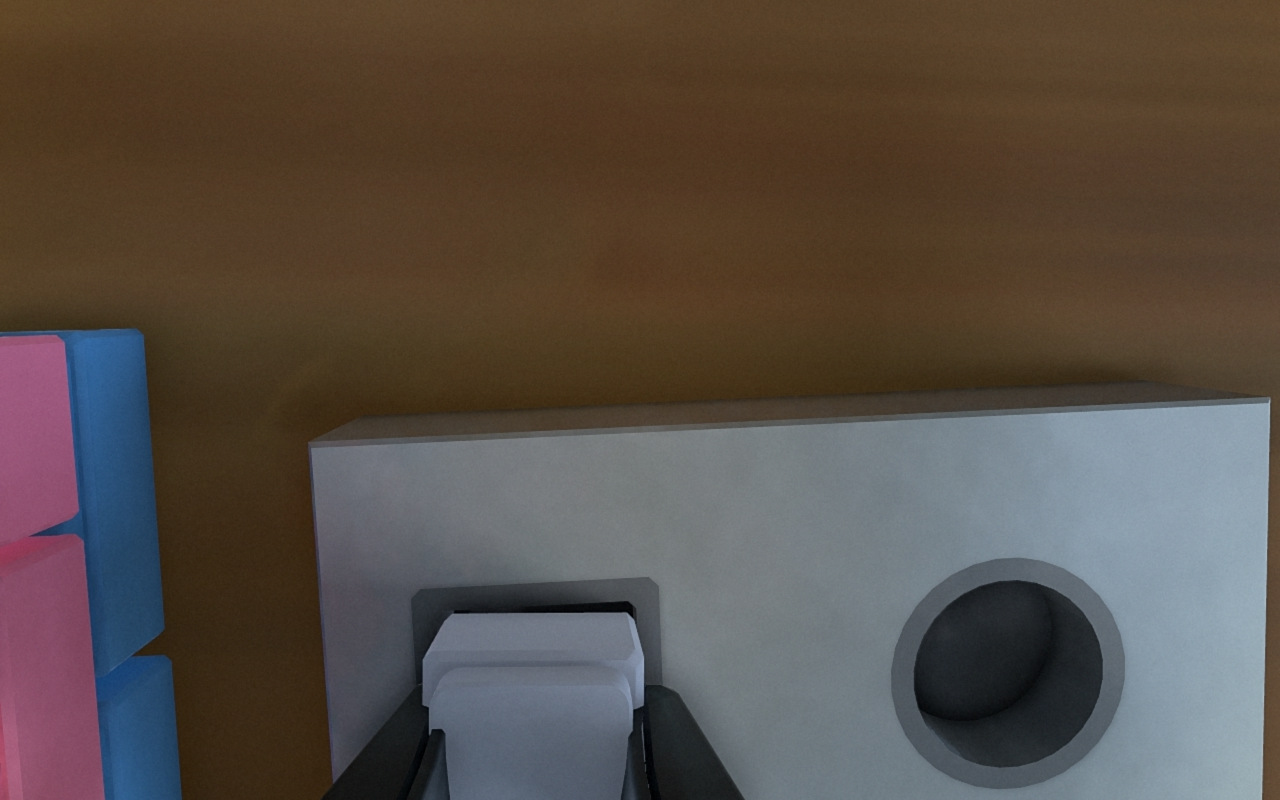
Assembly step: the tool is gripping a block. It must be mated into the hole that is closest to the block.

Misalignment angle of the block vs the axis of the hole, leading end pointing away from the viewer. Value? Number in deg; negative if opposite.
5

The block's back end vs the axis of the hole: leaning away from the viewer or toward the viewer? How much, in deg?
Toward, 5 degrees

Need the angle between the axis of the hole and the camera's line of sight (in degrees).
22 degrees

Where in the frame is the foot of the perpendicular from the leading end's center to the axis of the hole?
(540, 709)

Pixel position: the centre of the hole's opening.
(541, 702)

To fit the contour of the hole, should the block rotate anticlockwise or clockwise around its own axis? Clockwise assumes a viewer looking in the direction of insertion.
Anticlockwise

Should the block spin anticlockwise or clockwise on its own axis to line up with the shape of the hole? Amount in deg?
Anticlockwise, 3 degrees

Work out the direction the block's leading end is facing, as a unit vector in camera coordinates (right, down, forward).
[-0.07, -0.01, 1.00]

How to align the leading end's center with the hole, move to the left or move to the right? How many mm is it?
0 mm

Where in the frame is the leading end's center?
(539, 706)

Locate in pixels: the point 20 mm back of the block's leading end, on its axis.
(531, 780)

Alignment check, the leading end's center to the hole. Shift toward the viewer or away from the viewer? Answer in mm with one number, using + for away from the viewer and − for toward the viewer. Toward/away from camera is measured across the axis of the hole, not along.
0

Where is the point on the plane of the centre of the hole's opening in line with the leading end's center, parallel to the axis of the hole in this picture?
(540, 699)
